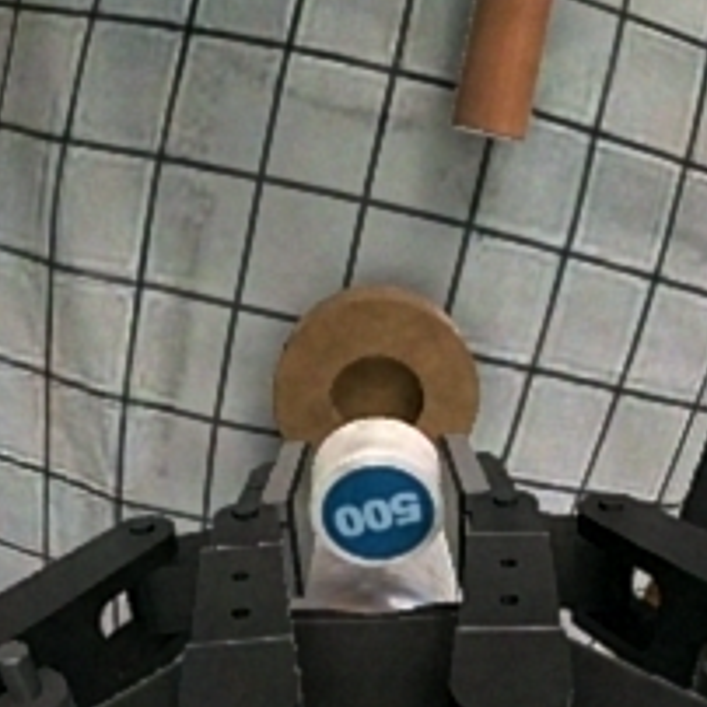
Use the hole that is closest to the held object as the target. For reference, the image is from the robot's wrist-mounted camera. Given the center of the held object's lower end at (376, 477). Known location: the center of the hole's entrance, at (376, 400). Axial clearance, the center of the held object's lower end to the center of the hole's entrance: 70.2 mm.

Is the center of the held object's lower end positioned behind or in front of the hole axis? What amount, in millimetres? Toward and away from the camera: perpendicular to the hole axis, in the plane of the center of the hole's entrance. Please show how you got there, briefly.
Leading end at (376, 477), hole at (376, 400)
Gap along the axis ≈ 70.2 mm
Pushed straight in, it lands at (371, 377)
Its miss has a component of 23.0 px toward the viewer
Scale that way ≈ 2.71 px/mm
Offset = 23.0 / 2.71 = 8.5 mm
Final answer: 8.5 mm in front
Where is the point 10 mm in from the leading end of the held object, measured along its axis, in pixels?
(377, 498)
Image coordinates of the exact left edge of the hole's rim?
(328, 403)
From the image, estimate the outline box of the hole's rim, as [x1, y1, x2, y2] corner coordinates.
[328, 355, 424, 443]
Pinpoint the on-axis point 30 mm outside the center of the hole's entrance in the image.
(379, 437)
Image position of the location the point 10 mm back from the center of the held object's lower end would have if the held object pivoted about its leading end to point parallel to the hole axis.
(377, 498)
